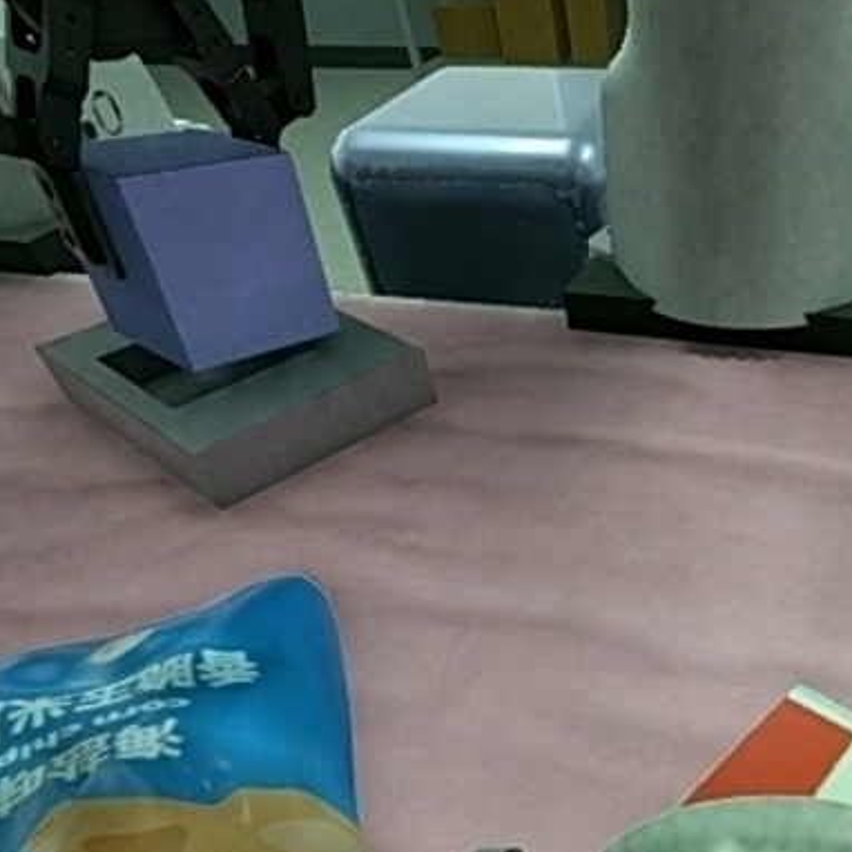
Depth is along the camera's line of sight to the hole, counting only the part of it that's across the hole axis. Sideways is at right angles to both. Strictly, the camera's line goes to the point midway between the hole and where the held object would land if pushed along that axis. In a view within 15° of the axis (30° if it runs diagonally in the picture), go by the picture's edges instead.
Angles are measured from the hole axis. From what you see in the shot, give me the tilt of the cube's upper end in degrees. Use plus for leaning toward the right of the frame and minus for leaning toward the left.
6°
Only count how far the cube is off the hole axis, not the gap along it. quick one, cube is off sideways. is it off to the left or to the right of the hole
to the right
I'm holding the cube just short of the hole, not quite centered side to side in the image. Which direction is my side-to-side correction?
Leftward.
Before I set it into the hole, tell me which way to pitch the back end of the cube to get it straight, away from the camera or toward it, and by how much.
Toward the camera by 4°
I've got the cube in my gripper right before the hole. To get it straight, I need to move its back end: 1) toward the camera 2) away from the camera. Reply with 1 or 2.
1
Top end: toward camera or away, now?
away
